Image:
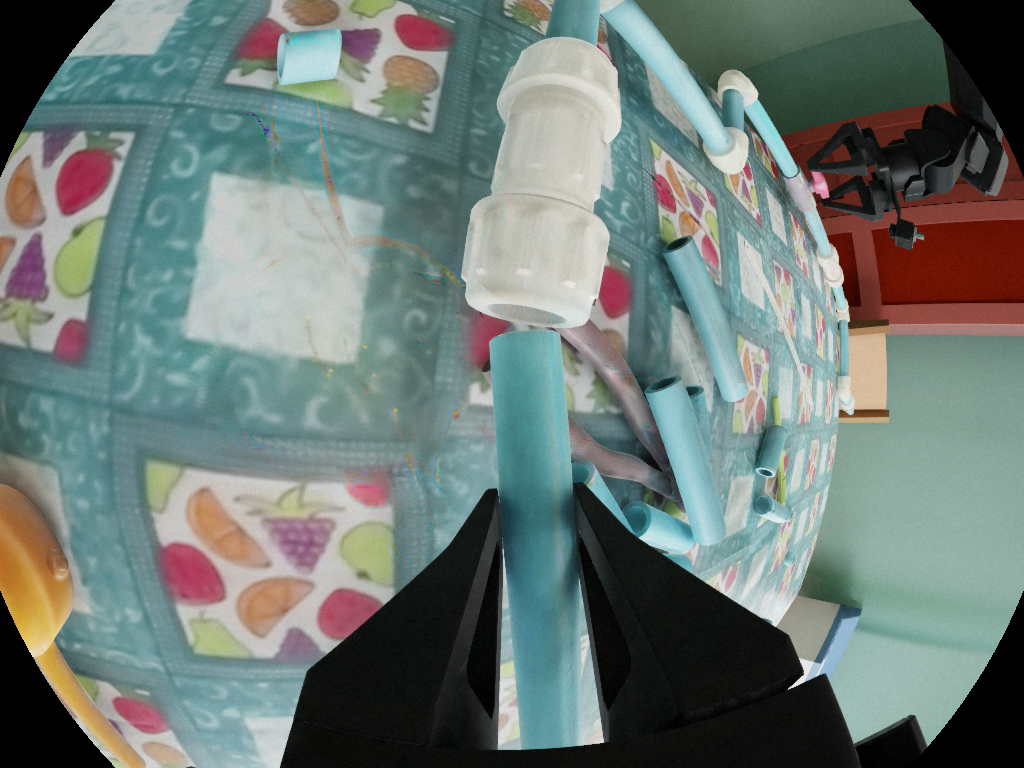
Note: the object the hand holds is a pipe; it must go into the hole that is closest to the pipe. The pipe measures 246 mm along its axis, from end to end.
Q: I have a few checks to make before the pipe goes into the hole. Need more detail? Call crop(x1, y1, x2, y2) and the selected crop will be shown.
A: crop(280, 170, 680, 570)
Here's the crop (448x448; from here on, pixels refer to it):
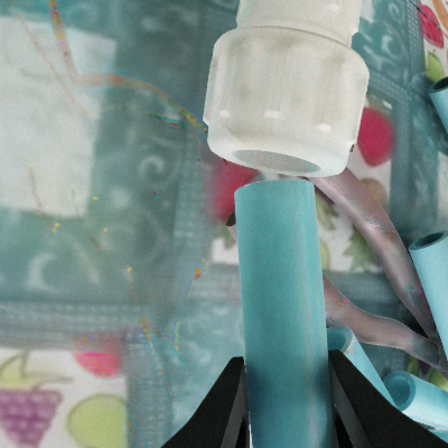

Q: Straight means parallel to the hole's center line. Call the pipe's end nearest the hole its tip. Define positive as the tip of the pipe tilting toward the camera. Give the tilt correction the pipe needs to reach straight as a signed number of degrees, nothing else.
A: 7

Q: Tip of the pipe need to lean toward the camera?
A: Yes

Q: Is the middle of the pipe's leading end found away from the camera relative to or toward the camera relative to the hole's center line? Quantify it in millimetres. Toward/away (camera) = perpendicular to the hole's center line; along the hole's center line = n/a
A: 6.2 mm away

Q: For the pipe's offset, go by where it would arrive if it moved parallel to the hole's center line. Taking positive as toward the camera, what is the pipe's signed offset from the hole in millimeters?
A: -6.2 mm

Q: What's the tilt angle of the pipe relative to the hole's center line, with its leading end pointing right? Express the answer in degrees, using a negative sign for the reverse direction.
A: -14

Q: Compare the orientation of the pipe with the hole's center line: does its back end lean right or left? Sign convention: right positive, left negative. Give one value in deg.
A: 14

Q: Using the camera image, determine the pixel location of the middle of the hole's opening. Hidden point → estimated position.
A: [275, 162]

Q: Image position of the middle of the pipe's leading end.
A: [273, 186]

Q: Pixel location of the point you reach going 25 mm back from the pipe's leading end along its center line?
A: [281, 281]

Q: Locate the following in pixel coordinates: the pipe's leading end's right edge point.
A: [313, 184]

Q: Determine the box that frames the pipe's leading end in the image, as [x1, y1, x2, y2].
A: [234, 174, 313, 196]

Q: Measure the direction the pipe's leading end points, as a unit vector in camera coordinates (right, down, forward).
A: [-0.07, -0.99, 0.13]

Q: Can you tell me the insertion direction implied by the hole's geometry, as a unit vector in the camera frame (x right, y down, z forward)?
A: [0.17, -0.99, 0.01]

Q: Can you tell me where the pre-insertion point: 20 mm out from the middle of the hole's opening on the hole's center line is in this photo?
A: [262, 241]

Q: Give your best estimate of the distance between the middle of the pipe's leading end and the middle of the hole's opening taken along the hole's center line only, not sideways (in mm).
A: 5.3

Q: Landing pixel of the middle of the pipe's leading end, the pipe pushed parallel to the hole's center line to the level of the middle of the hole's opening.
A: [277, 167]

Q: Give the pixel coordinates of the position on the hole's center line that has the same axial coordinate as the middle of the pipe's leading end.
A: [272, 182]

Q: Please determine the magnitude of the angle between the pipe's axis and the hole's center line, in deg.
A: 16
